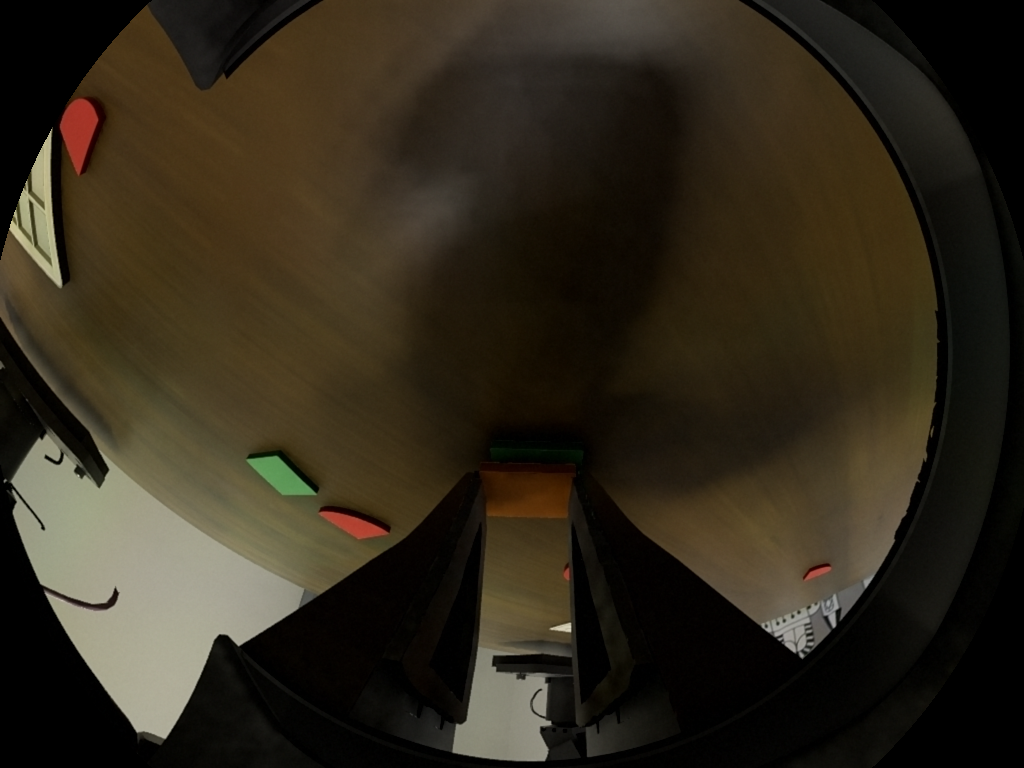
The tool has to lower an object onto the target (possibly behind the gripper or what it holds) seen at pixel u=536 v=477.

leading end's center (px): (527, 487)
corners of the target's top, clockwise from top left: (489, 448), (584, 451), (575, 499), (497, 497)
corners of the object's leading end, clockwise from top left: (480, 461), (575, 463), (567, 508), (487, 506)
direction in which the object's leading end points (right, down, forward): [0.06, -0.67, 0.74]
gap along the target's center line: 3 mm
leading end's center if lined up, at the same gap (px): (536, 486)
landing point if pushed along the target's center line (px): (528, 478)
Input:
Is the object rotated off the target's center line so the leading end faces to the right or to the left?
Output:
left
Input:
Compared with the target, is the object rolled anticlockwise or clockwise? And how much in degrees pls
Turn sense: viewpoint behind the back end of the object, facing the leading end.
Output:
clockwise, 1.1 deg
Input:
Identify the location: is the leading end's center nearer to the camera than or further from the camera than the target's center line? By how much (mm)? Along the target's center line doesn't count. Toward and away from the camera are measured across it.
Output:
further, 1 mm
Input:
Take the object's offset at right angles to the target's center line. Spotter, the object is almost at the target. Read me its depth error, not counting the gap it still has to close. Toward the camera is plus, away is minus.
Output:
-1 mm
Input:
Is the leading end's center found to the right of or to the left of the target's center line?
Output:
left
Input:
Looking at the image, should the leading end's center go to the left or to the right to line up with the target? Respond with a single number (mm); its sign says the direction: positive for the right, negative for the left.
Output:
+2
